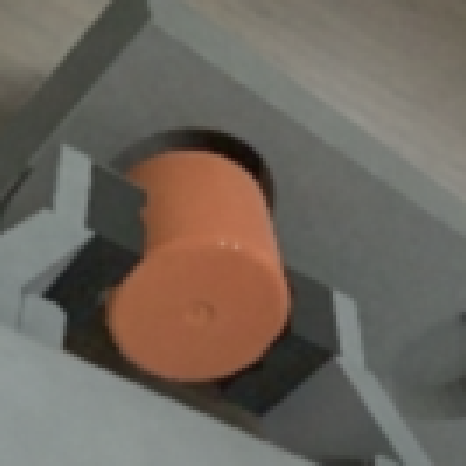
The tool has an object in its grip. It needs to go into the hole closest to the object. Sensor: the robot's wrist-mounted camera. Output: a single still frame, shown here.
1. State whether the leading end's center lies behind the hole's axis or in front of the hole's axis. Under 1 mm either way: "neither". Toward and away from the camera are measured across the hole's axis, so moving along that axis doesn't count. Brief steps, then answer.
Leading end at (185, 221), hole at (183, 207)
Gap along the axis ≈ 4.1 mm
Pushed straight in, it lands at (181, 206)
Its miss has a component of 1.2 px toward the viewer
Scale that way ≈ 4.82 px/mm
Offset = 1.2 / 4.82 = 0.2 mm
=> neither
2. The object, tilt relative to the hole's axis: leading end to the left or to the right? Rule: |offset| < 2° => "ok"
right
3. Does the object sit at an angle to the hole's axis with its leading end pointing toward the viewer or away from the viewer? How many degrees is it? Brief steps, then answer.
Leading end at (185, 221)
20 mm back along its center line: (196, 297)
If it were straight, that would be at (206, 304)
The difference has a component of 8.5 px toward the viewer
At about 5.0 px/mm, that's 8.5 / 5.0 = 1.7 mm
Its back end leans asin(1.7 / 20) = 5° that way, so its leading end points away from the viewer
=> 5° away
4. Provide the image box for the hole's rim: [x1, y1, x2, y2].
[88, 127, 274, 279]
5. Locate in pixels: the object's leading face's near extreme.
(167, 152)
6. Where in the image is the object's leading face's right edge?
(266, 203)
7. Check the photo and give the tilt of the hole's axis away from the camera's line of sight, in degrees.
38
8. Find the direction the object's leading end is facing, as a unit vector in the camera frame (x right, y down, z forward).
[-0.13, -0.57, 0.81]
